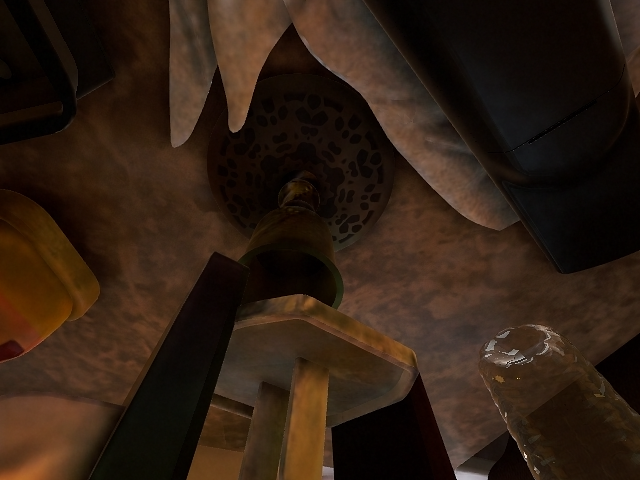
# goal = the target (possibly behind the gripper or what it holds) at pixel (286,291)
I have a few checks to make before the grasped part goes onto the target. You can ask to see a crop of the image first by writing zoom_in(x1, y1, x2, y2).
zoom_in(90, 140, 430, 480)
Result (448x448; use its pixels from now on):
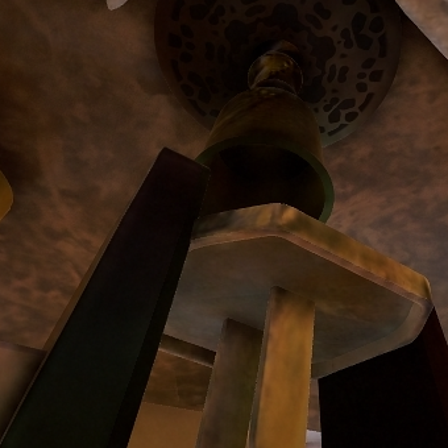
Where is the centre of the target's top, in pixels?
[259, 199]
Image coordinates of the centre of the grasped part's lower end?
[268, 301]
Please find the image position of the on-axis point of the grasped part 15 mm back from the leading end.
[248, 433]
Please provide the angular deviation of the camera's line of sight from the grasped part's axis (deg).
64.4 degrees
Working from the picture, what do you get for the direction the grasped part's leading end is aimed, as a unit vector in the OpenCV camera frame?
[0.08, -0.64, 0.76]
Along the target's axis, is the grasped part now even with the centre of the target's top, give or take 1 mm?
no
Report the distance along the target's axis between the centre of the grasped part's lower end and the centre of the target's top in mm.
24 mm
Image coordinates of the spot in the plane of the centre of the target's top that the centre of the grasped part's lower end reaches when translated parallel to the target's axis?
[276, 192]
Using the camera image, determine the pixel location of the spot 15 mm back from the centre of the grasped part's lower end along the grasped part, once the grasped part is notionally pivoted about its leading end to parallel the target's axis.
[259, 426]
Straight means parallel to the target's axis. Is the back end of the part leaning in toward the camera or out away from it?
away
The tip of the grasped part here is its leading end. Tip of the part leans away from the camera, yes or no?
No
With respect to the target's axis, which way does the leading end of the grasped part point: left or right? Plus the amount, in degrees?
right, 4.1 degrees
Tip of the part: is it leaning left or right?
Right.
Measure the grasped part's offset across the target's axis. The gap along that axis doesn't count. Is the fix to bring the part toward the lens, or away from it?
Away from the lens, 2 mm.
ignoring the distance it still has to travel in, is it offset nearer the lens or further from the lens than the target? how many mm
nearer the lens, 2 mm
